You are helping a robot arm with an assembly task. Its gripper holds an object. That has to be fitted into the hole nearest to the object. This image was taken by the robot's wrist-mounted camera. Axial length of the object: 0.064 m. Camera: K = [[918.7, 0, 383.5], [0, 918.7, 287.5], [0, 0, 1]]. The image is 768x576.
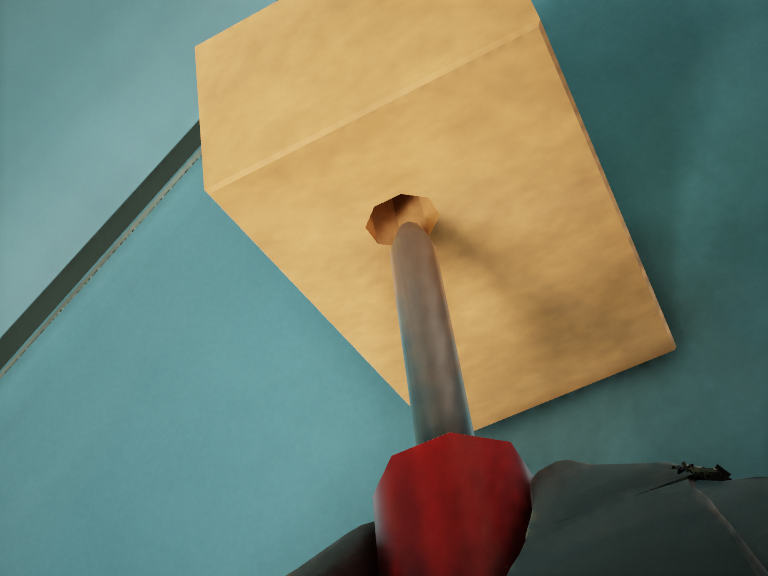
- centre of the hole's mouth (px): [402, 221]
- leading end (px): [408, 229]
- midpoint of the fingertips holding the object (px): [469, 552]
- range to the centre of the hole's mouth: 11.0 cm
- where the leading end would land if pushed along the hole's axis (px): [406, 220]
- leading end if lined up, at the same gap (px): [404, 230]
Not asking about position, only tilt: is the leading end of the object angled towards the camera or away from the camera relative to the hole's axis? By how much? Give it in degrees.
away, 11°
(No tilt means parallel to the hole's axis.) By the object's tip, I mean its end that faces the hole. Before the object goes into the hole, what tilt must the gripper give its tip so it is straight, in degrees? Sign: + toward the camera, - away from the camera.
+11°
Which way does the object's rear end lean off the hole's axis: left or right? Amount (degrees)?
left, 3°
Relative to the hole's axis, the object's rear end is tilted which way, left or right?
left
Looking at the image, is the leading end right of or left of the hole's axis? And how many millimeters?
right, 0.5 mm
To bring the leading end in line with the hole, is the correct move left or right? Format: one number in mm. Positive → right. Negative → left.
-0.5
